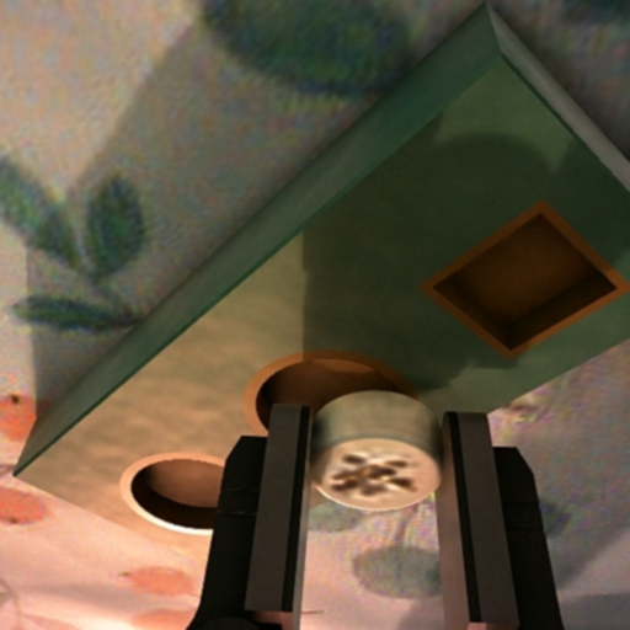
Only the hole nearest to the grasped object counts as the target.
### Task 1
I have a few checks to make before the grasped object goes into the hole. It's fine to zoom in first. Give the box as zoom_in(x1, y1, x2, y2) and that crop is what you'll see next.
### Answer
zoom_in(160, 170, 540, 550)
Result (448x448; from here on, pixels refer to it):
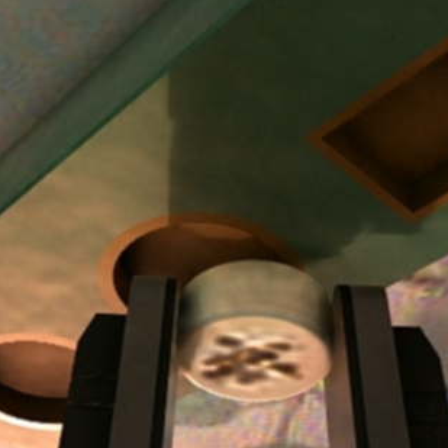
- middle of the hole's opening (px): (200, 283)
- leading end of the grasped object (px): (253, 306)
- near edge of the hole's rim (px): (200, 223)
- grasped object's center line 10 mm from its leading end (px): (253, 360)
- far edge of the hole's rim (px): (201, 336)
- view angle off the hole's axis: 51 degrees
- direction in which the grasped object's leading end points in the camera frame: [0.06, -0.68, 0.73]
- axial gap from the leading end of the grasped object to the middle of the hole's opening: 4.8 mm
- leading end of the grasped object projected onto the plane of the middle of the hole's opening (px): (253, 282)
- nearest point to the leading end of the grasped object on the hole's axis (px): (199, 307)
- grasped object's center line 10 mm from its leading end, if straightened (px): (254, 360)
